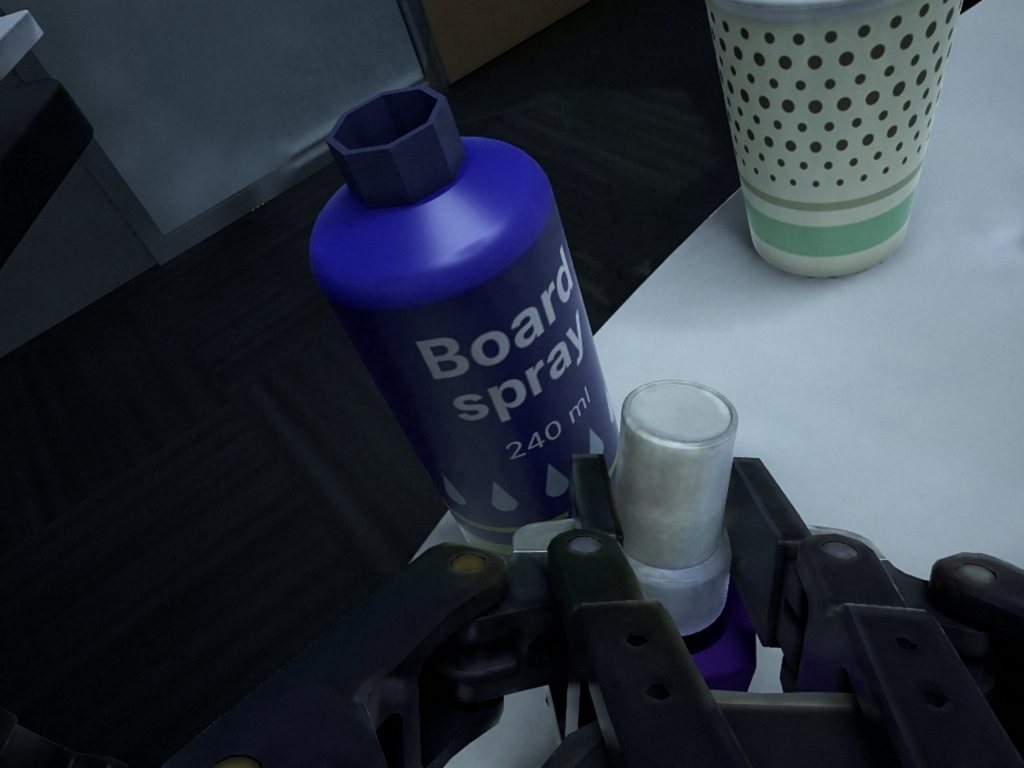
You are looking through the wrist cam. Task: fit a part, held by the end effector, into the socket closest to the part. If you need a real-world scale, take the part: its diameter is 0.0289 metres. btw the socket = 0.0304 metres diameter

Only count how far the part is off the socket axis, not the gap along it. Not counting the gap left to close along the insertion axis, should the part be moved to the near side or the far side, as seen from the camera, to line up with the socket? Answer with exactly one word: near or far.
near
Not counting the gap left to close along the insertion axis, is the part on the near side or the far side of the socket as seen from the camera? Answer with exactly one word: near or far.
far
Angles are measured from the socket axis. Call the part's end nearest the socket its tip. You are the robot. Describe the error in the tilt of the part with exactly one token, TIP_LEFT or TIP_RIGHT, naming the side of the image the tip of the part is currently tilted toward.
TIP_RIGHT
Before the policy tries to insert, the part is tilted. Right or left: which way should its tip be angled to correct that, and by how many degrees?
Left, 3.8 degrees
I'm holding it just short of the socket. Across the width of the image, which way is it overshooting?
To the left.
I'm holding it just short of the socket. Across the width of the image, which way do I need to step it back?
To the right.
